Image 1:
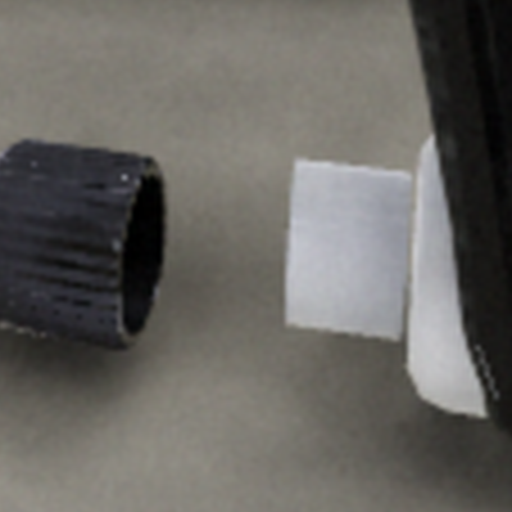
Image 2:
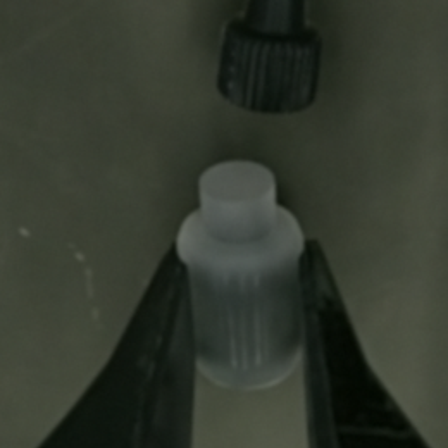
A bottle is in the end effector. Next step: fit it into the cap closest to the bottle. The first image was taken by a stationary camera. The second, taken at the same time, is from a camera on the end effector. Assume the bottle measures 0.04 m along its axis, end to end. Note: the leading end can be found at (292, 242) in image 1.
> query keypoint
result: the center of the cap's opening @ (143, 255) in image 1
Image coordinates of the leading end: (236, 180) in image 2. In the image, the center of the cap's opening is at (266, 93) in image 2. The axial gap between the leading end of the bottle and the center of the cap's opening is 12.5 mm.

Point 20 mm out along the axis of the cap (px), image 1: (396, 308)
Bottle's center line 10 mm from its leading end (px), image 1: (430, 260)
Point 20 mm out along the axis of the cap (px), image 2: (252, 196)
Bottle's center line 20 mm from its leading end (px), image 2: (241, 276)
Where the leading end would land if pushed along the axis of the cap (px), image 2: (244, 111)
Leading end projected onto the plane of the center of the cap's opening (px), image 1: (126, 210)
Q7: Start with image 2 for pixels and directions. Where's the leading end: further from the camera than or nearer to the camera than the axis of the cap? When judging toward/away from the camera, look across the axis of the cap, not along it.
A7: Nearer
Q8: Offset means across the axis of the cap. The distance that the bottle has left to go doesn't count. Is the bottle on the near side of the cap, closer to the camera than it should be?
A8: Yes
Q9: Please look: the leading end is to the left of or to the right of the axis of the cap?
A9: Left
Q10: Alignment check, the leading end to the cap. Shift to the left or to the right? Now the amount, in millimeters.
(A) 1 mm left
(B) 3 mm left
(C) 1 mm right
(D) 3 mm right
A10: D
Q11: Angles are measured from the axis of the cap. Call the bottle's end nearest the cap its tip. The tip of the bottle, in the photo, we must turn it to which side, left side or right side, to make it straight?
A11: right
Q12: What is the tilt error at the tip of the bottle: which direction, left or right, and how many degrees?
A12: Left, 8°
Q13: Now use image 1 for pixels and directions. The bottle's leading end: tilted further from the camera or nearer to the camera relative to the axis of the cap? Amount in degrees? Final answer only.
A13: Nearer, 6°
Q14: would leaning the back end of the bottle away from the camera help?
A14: no
